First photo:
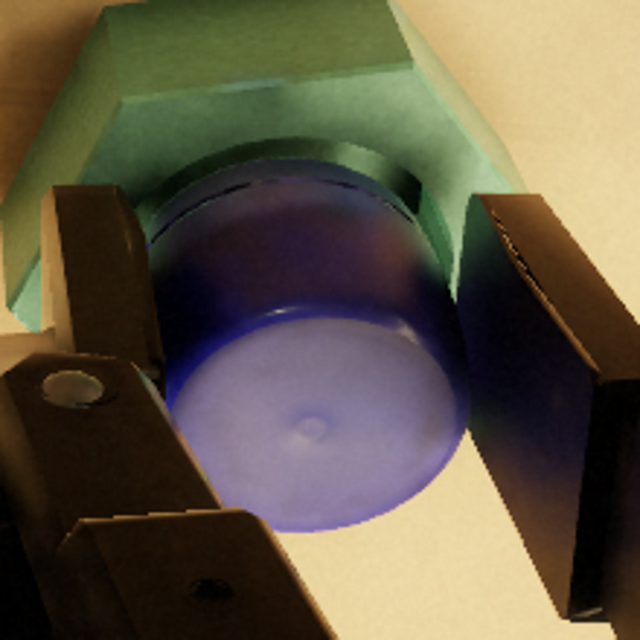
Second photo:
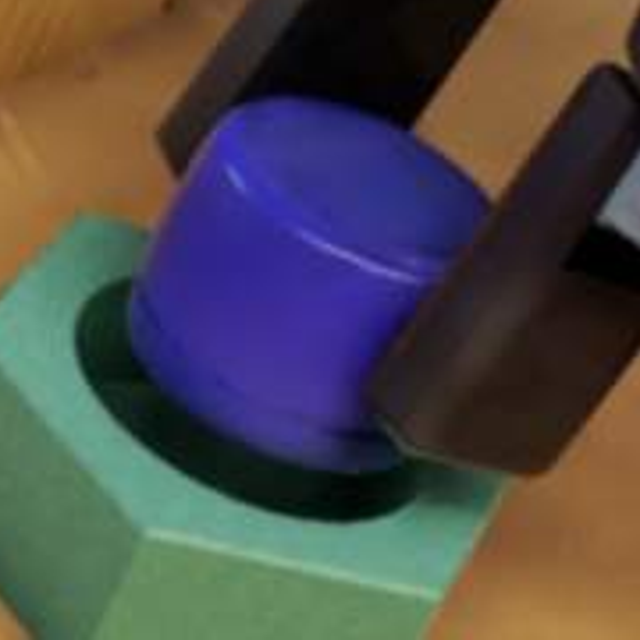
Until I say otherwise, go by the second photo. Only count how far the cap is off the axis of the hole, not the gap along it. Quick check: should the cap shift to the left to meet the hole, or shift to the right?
It should shift to the left.
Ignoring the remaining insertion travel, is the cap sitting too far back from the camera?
Yes.
